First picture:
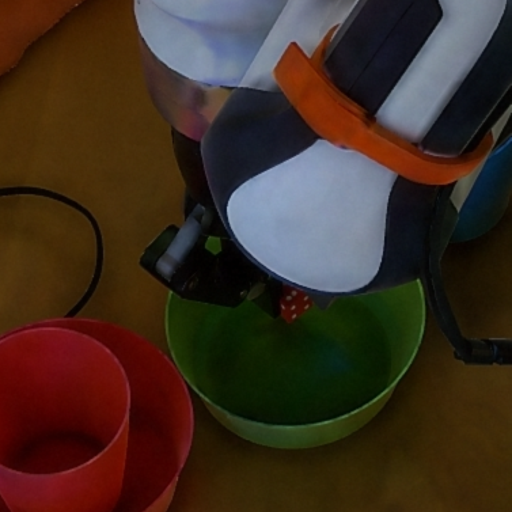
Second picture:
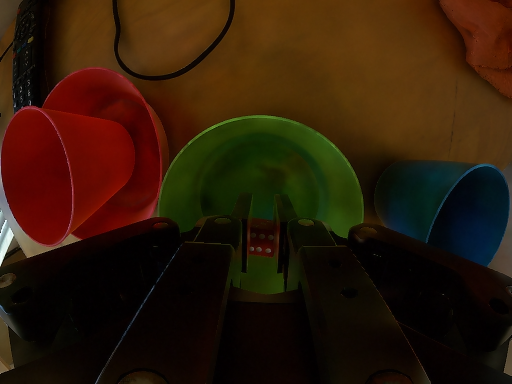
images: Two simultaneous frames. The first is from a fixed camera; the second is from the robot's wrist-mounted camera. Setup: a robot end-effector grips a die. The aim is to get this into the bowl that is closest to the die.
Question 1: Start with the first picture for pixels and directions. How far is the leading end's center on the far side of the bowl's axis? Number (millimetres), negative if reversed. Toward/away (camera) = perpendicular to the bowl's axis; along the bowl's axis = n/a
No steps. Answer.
1
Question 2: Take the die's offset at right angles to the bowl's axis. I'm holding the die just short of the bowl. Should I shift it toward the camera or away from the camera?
I should shift it toward the camera.
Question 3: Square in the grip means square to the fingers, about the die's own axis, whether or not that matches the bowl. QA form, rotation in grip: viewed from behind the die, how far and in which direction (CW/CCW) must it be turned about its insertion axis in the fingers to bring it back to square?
6° CCW
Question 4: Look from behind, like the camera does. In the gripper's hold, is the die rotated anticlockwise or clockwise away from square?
It's rotated clockwise by 6 degrees.
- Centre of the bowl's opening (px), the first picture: (294, 314)
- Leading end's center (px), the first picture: (291, 305)
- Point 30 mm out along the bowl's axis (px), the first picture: (290, 281)
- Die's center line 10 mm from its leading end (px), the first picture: (290, 293)
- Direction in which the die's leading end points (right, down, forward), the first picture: [0.14, 0.52, 0.84]
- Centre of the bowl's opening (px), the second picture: (259, 228)
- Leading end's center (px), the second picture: (260, 230)
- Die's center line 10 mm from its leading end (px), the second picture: (259, 239)
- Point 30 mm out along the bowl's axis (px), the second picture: (258, 255)
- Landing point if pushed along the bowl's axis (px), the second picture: (260, 225)
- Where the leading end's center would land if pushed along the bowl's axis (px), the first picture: (293, 312)
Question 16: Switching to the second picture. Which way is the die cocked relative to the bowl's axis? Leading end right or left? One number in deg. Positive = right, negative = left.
0
